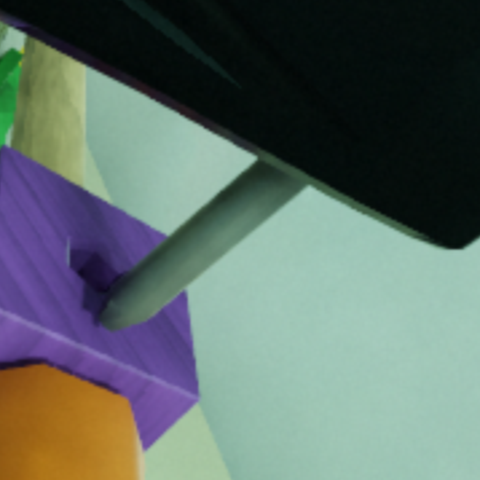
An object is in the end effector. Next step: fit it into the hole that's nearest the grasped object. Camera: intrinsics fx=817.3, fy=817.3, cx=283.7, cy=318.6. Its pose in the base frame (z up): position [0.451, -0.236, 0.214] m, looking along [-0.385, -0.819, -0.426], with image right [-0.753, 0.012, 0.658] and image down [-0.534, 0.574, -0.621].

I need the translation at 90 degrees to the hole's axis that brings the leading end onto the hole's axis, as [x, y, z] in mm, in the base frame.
[1.9, -8.3, 0.0]
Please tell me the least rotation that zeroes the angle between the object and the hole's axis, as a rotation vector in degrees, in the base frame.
[-2, 7, 0]
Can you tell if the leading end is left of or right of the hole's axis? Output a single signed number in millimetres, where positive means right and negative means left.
+3.8
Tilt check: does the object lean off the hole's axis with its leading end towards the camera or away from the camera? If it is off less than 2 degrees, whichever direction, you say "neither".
towards
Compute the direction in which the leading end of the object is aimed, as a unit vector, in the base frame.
[0.13, 0.04, -0.99]
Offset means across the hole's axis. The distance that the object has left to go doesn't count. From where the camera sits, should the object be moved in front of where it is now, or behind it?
behind
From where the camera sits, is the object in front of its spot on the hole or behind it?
in front
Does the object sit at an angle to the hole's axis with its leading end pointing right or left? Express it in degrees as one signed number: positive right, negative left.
-7
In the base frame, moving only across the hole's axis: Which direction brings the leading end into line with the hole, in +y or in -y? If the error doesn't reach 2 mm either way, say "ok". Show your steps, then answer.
Move right ≈ -3.8 mm, along [-0.97, 0.23, 0.00]
Move away from the camera ≈ 7.6 mm, along [-0.23, -0.97, 0.00]
y: -3.8 × 0.23 + 7.6 × -0.97 = -8.2 mm
Answer: -y
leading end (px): [105, 323]
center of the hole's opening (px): [99, 266]
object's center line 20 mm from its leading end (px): [275, 179]
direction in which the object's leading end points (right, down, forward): [-0.75, 0.57, 0.34]
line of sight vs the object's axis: 61 degrees
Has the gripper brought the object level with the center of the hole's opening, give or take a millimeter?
yes
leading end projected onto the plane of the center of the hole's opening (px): [101, 327]
